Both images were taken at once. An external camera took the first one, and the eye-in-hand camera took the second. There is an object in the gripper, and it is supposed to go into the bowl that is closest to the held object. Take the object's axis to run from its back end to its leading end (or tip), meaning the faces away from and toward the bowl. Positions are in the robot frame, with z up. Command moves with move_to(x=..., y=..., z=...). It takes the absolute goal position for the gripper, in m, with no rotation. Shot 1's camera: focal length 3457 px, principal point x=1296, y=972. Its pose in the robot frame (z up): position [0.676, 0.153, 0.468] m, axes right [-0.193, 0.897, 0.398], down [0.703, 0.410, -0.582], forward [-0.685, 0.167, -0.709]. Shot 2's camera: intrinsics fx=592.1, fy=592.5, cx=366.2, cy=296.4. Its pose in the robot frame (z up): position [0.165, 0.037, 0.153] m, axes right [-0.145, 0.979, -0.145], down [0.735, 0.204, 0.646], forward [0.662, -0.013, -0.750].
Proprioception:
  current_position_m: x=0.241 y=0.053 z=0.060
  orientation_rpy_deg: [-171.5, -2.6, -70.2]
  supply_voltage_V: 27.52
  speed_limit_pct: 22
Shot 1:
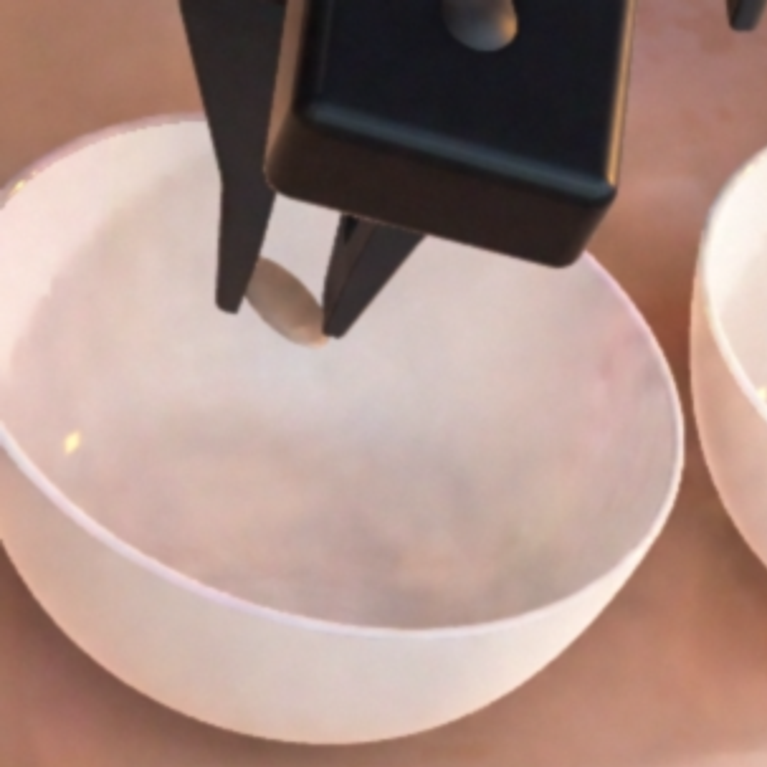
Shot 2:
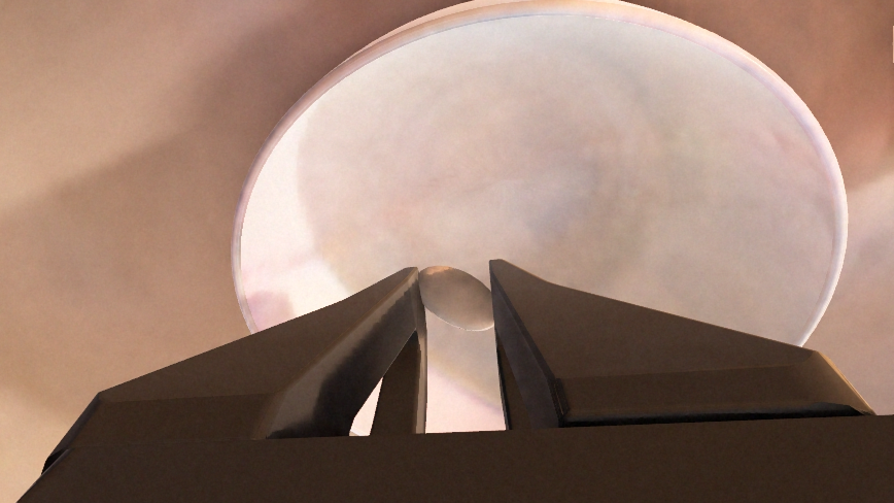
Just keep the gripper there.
move_to(x=0.241, y=0.053, z=0.060)
